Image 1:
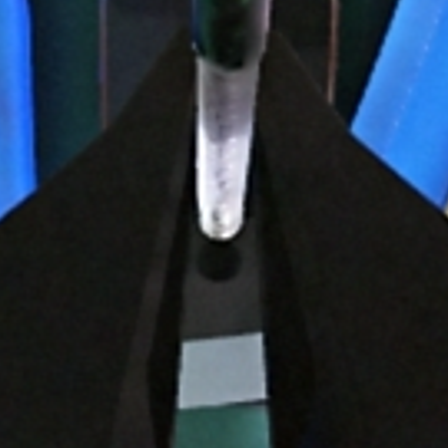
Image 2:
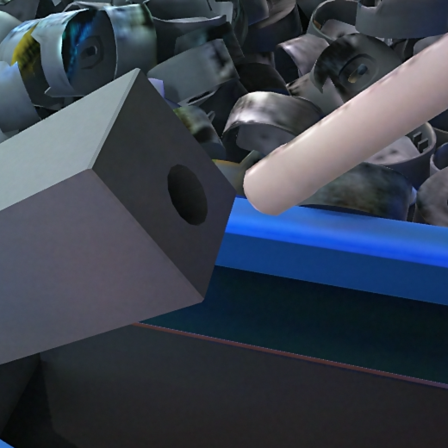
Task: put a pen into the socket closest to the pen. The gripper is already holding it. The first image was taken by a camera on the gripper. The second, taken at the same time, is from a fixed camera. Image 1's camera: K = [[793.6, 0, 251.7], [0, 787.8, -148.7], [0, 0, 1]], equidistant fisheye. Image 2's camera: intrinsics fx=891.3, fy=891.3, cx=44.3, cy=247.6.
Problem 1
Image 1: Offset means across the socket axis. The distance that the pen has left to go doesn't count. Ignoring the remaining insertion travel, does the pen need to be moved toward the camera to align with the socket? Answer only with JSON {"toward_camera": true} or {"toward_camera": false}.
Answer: {"toward_camera": true}

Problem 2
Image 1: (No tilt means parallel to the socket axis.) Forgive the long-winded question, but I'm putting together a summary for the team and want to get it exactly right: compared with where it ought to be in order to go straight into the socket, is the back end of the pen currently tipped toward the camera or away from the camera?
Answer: Toward

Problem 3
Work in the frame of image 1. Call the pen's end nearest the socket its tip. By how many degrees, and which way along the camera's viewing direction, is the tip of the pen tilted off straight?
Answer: 11.5° away from the camera
